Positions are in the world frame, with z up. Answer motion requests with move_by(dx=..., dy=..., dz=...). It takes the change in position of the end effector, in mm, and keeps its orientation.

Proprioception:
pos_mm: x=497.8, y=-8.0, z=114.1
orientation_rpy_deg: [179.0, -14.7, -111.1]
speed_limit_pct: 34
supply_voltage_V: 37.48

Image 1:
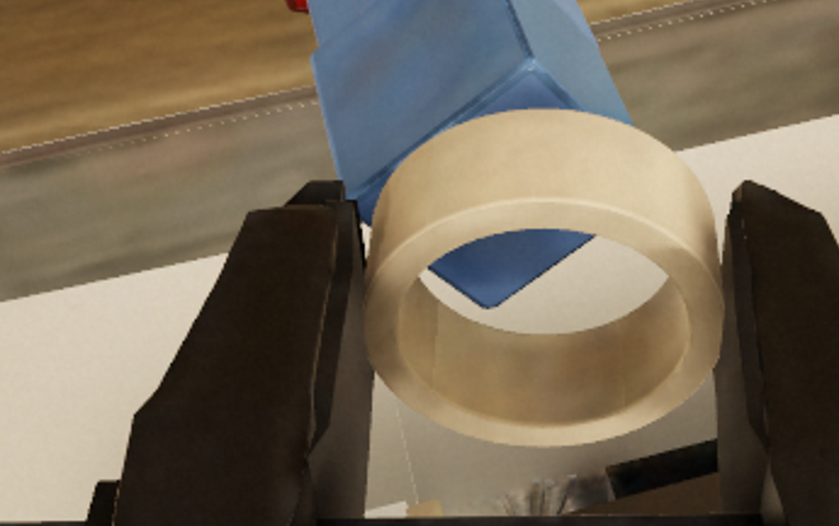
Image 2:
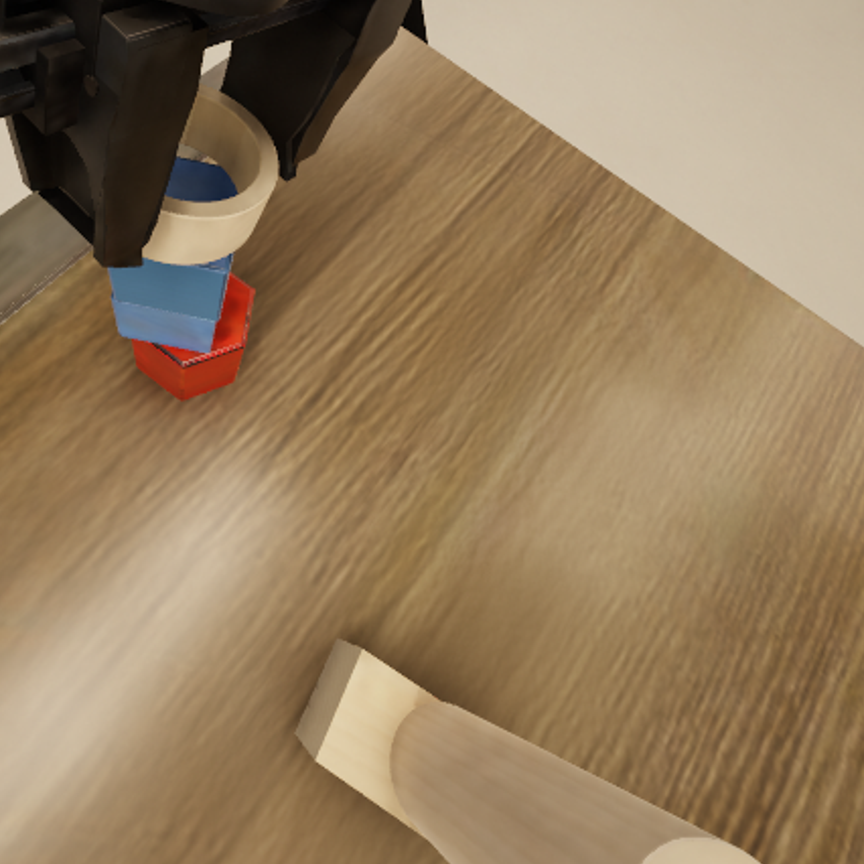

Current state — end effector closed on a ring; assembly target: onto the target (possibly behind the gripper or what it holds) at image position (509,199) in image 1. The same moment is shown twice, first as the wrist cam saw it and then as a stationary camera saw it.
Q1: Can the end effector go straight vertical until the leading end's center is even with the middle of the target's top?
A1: move_by(dx=0.0, dy=0.0, dz=-7.6)
